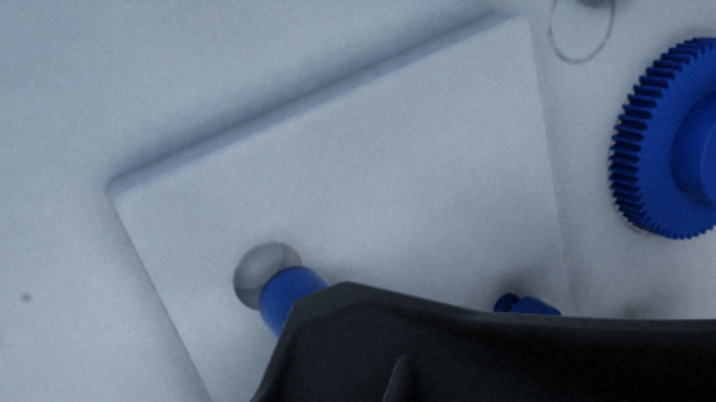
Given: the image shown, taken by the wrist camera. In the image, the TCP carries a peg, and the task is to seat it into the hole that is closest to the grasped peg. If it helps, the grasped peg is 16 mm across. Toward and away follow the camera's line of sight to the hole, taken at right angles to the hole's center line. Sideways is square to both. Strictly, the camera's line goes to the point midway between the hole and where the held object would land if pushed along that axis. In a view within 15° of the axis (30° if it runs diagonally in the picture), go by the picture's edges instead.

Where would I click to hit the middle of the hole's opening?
(269, 277)

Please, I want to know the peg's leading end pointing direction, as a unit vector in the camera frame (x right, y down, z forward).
[-0.37, -0.28, 0.89]

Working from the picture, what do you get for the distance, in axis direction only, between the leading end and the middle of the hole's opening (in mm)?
8.2

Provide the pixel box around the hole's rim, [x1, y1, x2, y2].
[233, 242, 303, 311]

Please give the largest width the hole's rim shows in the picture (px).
74

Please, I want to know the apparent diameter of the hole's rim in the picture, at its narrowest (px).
64

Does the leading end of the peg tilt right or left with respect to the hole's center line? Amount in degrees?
0 deg

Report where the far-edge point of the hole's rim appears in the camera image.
(291, 299)

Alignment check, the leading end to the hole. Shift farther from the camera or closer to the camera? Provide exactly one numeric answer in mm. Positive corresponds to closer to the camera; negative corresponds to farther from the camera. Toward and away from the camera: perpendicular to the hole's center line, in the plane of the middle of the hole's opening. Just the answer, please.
3.6

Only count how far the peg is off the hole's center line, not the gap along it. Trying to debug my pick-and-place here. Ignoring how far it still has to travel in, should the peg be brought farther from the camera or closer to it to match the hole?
Closer

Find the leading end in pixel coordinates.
(292, 299)

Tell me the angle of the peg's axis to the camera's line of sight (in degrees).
29
